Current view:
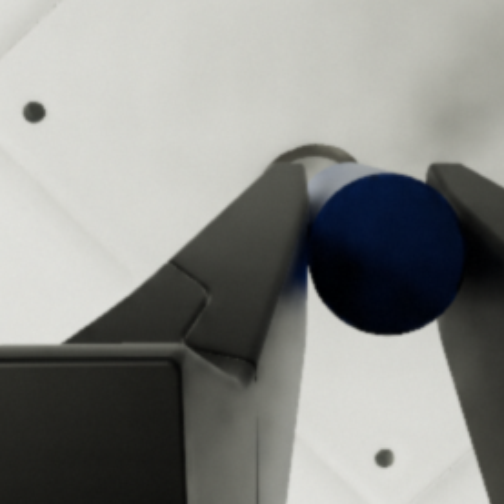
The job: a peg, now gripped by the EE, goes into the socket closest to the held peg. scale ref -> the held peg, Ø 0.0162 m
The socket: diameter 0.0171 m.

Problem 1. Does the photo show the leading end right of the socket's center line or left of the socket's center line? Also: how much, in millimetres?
5.2 mm right
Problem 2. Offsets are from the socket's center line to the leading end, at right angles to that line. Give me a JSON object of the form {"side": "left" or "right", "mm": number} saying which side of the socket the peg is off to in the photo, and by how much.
{"side": "right", "mm": 5.2}
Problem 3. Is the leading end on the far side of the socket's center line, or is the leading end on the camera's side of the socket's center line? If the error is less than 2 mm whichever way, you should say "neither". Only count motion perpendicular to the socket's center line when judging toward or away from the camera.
Camera's side
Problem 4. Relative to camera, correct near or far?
Far
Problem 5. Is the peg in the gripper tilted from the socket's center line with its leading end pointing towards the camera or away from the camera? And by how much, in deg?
13° away
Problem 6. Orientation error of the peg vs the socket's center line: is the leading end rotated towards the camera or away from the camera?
Away
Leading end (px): x=349, y=214
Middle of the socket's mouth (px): x=313, y=203
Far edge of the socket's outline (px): x=325, y=249
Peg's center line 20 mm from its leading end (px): x=361, y=226
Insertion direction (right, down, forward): [-0.05, -0.14, 0.99]
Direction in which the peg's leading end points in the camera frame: [-0.04, 0.08, 1.00]
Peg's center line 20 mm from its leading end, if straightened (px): x=363, y=260
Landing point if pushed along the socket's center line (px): x=339, y=182
